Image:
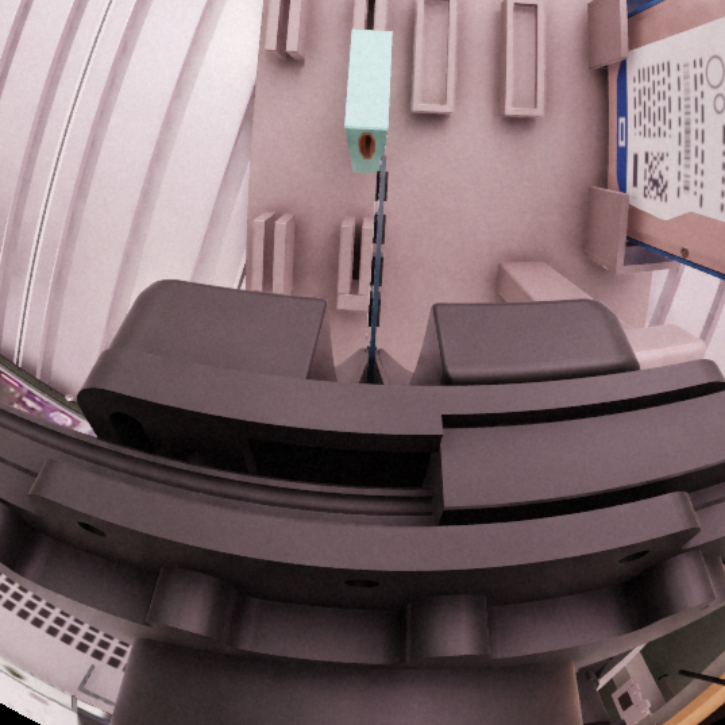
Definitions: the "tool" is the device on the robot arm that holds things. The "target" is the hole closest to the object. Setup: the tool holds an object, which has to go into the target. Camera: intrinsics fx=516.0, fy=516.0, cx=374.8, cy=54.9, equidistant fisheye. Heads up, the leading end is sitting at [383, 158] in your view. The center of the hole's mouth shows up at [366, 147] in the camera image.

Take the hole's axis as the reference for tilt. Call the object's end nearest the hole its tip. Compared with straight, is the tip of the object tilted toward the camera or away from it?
The tip is tilted 8° toward the camera.
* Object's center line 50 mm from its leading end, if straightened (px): [374, 317]

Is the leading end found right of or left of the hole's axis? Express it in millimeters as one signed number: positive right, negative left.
5.3
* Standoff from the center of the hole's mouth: 3.2 mm
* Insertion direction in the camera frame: [0.05, -0.92, 0.39]
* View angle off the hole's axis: 77°
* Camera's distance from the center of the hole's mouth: 16.4 cm
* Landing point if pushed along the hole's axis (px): [383, 148]

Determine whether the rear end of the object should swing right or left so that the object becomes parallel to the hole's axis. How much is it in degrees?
0°
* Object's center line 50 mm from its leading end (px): [374, 313]
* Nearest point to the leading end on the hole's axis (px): [366, 157]
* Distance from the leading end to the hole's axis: 5.3 mm
